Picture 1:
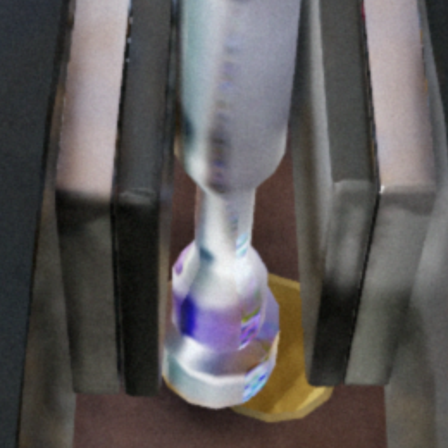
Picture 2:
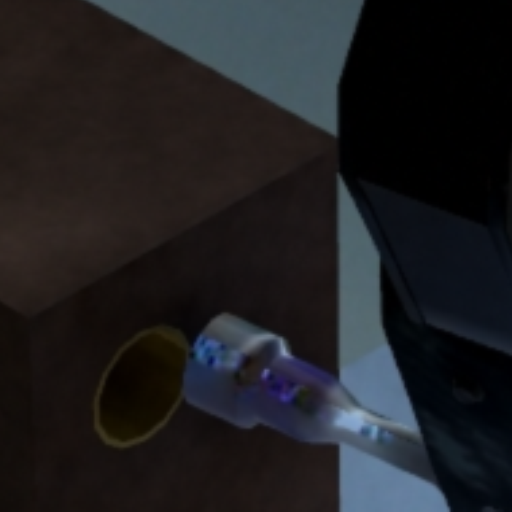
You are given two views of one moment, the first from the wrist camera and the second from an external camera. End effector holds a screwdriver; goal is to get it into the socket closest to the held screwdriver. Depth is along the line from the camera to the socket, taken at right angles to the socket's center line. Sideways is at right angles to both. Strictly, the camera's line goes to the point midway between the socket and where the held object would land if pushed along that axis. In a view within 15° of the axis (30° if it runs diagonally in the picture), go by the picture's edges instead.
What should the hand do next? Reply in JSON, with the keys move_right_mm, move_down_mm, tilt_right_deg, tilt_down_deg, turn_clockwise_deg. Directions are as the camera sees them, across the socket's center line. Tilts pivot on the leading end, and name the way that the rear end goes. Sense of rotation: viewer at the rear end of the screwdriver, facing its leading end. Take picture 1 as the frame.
{"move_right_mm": 5.9, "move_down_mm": -2.7, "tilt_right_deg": 12, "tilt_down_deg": 5, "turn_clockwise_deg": 0}
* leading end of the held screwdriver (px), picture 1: [215, 352]
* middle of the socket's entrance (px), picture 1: [267, 345]
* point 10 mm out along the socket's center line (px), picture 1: [298, 304]
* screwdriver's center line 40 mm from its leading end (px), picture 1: [229, 93]
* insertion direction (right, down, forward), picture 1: [-0.23, 0.47, 0.85]
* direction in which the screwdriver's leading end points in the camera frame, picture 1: [-0.01, 0.55, 0.83]
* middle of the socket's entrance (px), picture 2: [142, 386]
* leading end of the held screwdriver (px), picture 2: [209, 358]
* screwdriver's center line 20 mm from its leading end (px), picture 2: [369, 430]
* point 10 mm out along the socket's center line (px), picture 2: [208, 426]
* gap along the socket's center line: 4 mm
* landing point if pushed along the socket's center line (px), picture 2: [182, 342]
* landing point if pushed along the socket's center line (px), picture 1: [204, 368]
